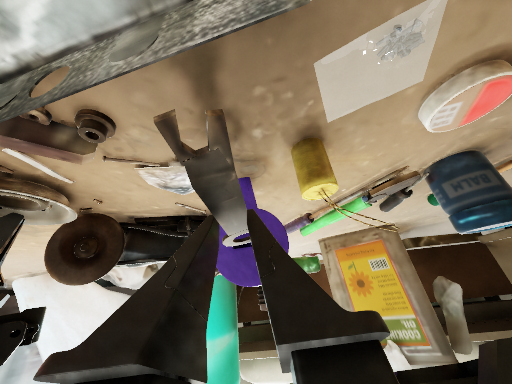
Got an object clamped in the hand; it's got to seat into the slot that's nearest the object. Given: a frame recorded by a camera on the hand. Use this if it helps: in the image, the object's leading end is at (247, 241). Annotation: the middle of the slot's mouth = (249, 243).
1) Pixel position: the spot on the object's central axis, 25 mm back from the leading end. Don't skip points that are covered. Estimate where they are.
(244, 233)
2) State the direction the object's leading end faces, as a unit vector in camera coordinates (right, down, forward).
[0.07, 0.47, 0.88]
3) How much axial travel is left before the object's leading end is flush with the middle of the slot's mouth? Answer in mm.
Can't tell exactly when looking along the axis: about 22 to 45 mm. A look from the side would help.
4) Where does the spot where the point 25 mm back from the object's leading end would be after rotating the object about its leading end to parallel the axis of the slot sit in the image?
(243, 234)
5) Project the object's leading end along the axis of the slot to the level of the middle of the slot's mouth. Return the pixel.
(251, 247)
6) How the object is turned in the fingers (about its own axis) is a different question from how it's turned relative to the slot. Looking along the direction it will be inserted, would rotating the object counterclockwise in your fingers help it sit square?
No
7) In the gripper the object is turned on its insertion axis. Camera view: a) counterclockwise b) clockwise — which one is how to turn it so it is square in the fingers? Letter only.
b
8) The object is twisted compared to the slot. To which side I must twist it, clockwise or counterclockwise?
Clockwise
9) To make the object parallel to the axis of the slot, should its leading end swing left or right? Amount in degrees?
Right, 1°
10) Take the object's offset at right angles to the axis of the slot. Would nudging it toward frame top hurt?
No
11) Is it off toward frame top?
No
